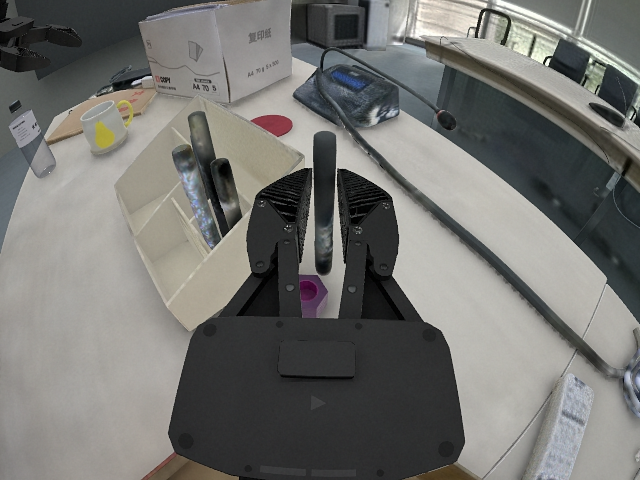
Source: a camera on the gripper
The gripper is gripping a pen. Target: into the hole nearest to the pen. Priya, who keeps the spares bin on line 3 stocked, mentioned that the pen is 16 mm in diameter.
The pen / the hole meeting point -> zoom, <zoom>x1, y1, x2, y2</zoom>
<zoom>270, 230, 370, 330</zoom>
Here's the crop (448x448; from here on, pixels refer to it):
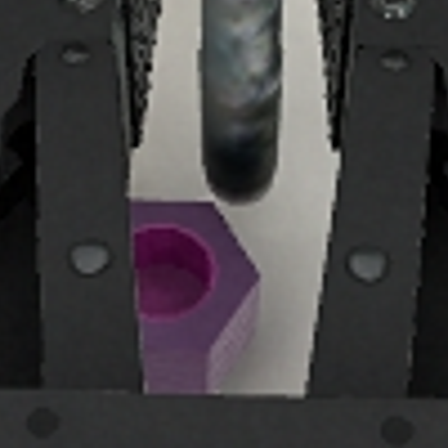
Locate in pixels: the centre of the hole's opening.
(160, 271)
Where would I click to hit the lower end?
(239, 179)
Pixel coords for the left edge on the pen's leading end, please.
(205, 180)
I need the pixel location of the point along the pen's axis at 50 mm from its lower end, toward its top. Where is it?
(241, 26)
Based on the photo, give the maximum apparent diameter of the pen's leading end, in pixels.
68 px
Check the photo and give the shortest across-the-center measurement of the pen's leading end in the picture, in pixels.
55 px
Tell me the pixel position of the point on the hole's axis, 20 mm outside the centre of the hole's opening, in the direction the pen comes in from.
(158, 220)
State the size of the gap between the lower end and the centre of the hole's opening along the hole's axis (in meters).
0.0050 m
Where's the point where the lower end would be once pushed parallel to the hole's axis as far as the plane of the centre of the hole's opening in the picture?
(239, 192)
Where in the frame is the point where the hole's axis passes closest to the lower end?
(160, 259)
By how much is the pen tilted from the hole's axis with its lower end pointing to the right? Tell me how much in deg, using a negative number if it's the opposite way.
1.2
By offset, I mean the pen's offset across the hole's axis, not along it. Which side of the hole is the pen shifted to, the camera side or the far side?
The far side, 19.6 mm.
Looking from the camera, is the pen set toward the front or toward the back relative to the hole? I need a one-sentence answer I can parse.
It is set toward the back.
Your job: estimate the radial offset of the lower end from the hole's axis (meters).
0.0255 m
